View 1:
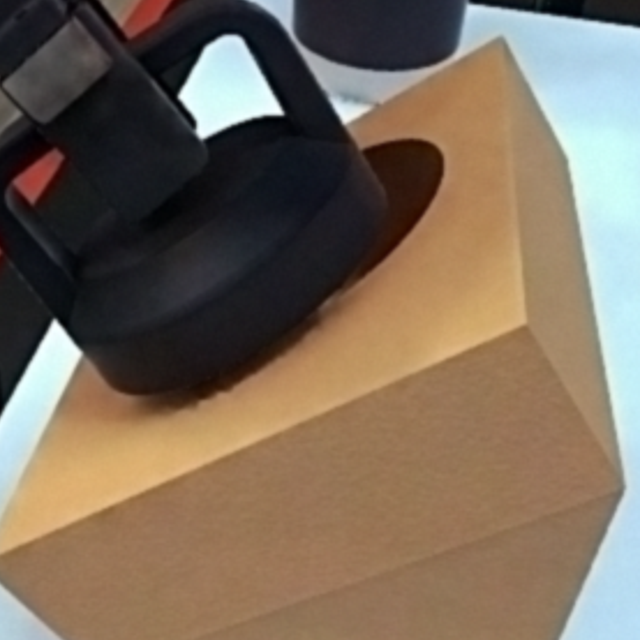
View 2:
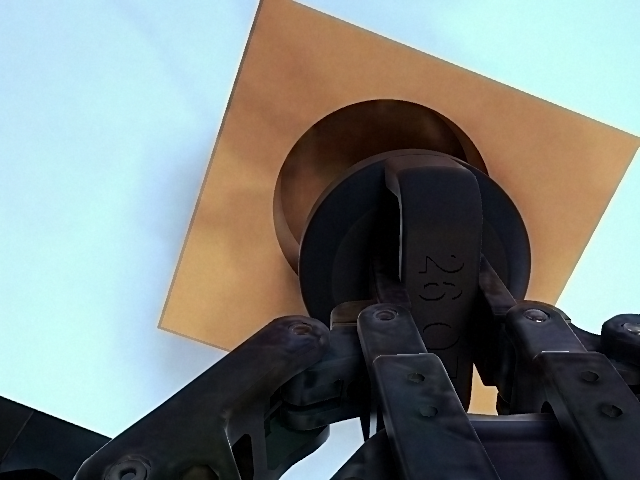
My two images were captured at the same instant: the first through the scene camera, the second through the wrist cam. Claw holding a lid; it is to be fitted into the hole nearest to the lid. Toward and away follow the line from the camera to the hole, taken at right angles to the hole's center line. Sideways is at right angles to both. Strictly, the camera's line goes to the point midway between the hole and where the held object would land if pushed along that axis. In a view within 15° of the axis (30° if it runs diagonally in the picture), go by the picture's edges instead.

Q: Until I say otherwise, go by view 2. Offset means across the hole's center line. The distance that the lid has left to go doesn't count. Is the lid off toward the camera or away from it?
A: away
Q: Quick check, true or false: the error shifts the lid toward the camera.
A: False
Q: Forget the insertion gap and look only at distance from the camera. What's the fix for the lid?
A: Move it toward the camera.
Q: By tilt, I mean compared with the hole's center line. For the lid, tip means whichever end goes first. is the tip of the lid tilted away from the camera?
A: yes
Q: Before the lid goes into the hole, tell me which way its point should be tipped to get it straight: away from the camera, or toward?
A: Toward
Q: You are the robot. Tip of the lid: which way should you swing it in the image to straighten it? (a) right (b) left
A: a
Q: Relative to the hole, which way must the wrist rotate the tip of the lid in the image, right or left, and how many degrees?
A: Right, 2 degrees
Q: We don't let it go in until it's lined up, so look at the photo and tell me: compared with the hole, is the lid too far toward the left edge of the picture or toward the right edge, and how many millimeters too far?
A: Toward the right edge, 2.6 mm
